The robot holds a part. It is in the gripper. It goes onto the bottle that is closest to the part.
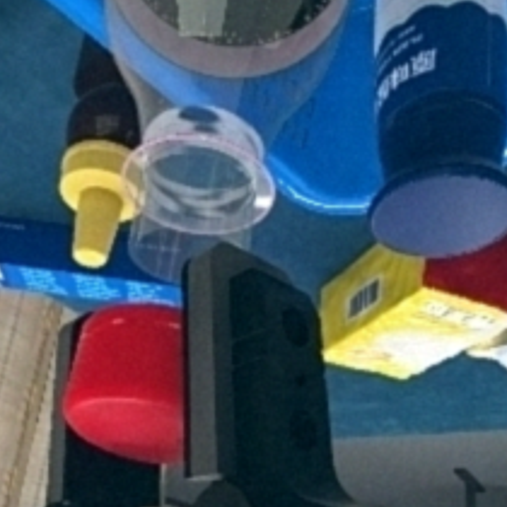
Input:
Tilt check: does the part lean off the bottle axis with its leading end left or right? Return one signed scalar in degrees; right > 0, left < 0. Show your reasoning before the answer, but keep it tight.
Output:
Leading end at [164, 351]
10 mm back along its center line: [154, 399]
If it were straight, that would be at [156, 402]
The difference has a component of 3.1 px left
At about 5.65 px/mm, that's 3.1 / 5.65 = 0.5 mm
Its rear end leans asin(0.5 / 10) = 3° that way, so its leading end points right
Final answer: 3
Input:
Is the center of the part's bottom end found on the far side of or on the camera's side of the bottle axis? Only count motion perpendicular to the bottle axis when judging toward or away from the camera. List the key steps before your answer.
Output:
Leading end at [164, 351], bottle at [188, 257]
Gap along the axis ≈ 23.8 mm
Pushed straight on, it lands at [181, 240]
Its miss has a component of 16.3 px towards the camera
Scale that way ≈ 2.63 px/mm
Offset = 16.3 / 2.63 = 6.2 mm
Final answer: camera's side
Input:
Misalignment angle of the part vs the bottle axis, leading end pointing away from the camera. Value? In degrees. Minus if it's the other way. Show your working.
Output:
If it were straight, the part would be seen about 68° from end-on
It's seen about 60° from end-on
Its rear end leans 68 - 60 = 8° towards the camera, so its leading end points away from the camera
Final answer: 8
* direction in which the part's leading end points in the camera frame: [0.16, -0.87, 0.47]
